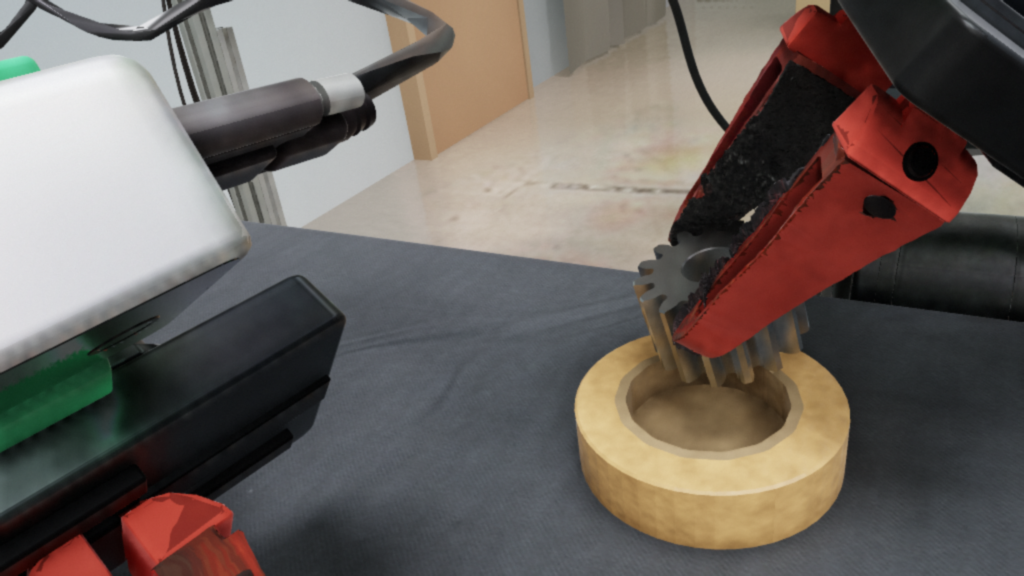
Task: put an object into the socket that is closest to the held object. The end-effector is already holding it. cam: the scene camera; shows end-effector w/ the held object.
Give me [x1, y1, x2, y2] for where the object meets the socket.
[510, 190, 880, 560]
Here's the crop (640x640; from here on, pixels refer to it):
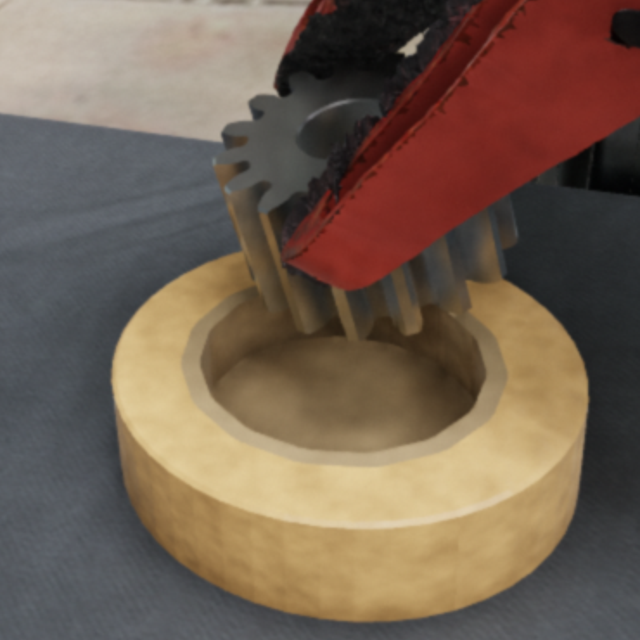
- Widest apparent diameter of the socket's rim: 285 px
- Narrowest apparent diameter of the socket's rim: 170 px
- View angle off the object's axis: 51°
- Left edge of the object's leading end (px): (252,268)
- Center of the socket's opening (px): (339,359)
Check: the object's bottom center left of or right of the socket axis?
Right
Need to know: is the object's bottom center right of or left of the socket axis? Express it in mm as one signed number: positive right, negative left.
6.3
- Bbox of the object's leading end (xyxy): [253, 172, 515, 343]
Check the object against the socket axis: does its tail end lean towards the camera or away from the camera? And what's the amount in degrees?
7° towards
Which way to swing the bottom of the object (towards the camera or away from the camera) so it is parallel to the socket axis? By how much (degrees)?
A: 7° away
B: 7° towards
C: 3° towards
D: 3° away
B
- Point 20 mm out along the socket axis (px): (338,253)
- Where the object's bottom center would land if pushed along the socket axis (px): (379,301)
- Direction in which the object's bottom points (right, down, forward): [0.35, 0.78, 0.51]
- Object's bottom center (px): (380,251)
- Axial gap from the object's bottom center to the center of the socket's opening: 10.1 mm
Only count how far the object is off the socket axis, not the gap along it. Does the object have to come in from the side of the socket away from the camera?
Yes
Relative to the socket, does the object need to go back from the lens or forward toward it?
Forward toward the lens, 16.0 mm.
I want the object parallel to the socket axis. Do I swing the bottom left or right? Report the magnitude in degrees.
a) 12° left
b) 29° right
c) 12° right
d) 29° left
a
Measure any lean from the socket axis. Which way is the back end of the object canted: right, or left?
It's canted left.
